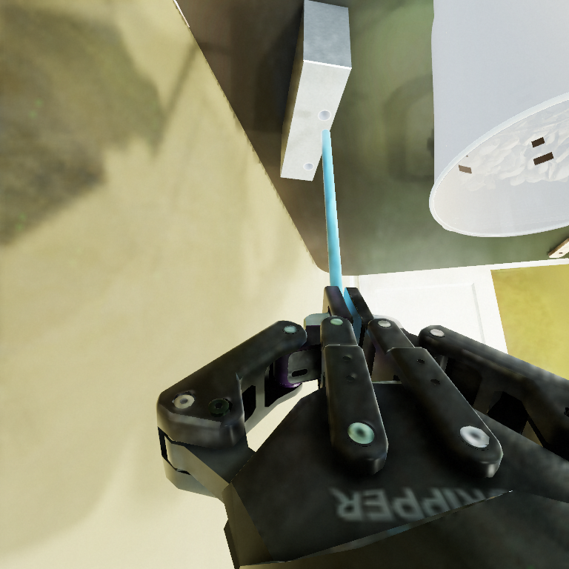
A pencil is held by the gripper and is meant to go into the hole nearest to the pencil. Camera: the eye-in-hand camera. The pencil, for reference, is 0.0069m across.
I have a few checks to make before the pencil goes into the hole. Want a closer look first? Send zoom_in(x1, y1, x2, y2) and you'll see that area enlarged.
zoom_in(280, 90, 380, 190)
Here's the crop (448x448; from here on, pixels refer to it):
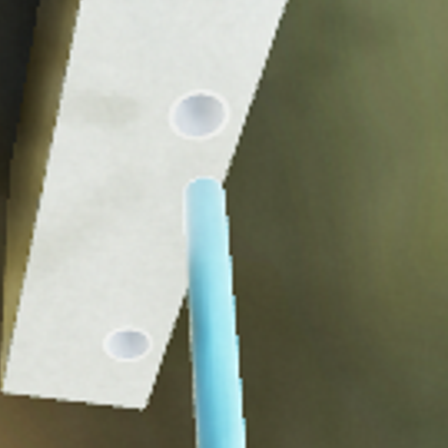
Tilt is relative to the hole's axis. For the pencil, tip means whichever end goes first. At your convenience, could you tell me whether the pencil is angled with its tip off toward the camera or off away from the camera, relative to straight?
Away
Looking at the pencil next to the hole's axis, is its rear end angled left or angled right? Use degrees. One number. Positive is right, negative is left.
2
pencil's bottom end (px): (202, 192)
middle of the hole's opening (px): (199, 115)
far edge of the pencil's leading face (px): (203, 210)
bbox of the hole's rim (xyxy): [173, 94, 224, 136]
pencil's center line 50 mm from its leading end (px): (218, 414)
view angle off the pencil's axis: 37°
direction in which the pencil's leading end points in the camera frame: [0.01, -0.88, 0.47]
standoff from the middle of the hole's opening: 16.6 mm
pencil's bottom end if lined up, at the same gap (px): (200, 191)
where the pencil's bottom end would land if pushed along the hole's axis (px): (201, 116)
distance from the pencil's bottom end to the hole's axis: 0.5 mm
